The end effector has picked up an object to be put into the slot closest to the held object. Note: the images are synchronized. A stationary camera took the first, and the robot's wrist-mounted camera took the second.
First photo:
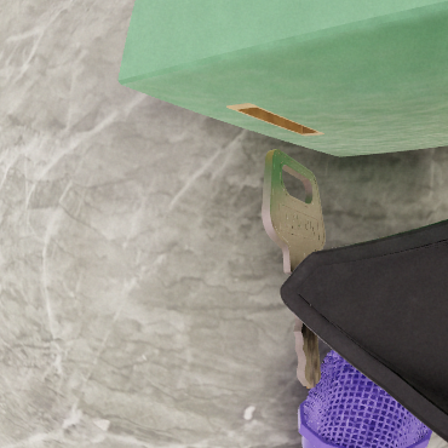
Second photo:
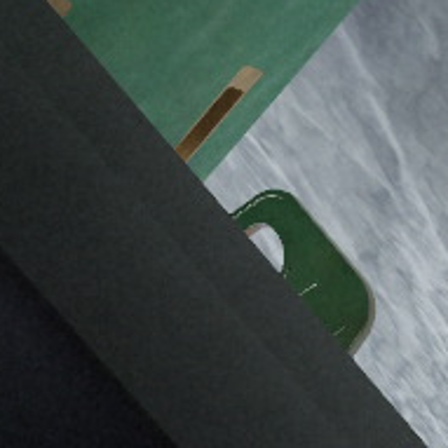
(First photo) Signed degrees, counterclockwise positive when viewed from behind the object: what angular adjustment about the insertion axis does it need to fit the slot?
+2

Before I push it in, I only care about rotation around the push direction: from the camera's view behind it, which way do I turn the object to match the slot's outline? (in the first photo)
Counterclockwise

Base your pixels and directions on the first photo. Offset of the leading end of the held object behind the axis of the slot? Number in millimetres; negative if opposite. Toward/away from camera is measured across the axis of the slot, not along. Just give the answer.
-0.7

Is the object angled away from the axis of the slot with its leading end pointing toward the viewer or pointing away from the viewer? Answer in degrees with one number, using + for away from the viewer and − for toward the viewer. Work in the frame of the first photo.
17

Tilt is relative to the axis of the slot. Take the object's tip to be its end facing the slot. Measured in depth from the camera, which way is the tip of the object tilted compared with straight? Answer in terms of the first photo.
Away from the camera

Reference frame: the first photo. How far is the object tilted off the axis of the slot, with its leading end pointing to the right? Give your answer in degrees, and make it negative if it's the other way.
-4

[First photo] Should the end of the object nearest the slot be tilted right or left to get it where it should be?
right
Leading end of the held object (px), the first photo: (293,161)
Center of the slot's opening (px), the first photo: (282,122)
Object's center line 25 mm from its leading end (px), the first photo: (300,268)
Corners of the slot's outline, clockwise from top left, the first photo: (235,109), (256,107), (318,132), (301,134)
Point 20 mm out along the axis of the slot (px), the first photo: (280,205)
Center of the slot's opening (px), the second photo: (157,183)
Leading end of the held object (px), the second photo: (207,234)
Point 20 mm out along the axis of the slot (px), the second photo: (274,304)
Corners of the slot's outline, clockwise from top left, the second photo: (228,86), (245,91), (89,273), (68,274)
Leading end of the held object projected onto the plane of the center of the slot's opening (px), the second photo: (151,176)
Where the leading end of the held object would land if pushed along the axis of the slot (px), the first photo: (293,122)

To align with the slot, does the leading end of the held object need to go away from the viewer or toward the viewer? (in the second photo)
Away

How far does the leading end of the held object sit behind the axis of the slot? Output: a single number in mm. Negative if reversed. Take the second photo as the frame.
-2.8
